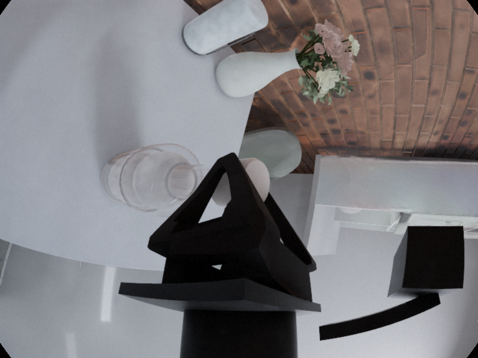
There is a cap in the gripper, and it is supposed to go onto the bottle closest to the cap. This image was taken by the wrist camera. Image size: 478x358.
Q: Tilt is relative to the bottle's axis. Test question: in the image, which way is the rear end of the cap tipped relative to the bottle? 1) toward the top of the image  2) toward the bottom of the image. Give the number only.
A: 1

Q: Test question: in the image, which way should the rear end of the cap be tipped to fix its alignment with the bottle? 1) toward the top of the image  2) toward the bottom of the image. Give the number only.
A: 2

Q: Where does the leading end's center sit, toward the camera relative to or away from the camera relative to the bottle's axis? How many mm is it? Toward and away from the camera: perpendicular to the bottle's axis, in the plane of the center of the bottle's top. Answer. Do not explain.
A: 3.7 mm away

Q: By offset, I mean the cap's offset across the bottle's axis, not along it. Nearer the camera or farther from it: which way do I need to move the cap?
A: Nearer the camera.

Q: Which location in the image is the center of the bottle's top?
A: [200, 182]

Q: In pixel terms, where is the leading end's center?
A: [226, 184]

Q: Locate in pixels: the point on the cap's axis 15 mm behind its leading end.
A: [241, 183]

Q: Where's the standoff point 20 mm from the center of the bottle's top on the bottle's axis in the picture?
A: [216, 183]

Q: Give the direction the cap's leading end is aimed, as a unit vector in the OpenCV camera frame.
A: [-0.77, 0.03, 0.64]

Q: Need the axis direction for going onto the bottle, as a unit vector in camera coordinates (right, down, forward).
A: [-0.78, -0.03, 0.62]

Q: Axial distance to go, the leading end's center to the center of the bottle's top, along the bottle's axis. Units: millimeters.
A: 27.4 mm

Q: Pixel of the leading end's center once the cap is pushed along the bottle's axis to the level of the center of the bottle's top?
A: [203, 182]

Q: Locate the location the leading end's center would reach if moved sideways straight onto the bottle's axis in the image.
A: [223, 184]

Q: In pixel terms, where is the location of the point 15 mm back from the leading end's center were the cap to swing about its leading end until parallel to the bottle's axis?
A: [241, 185]

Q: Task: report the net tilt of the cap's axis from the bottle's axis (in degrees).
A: 4
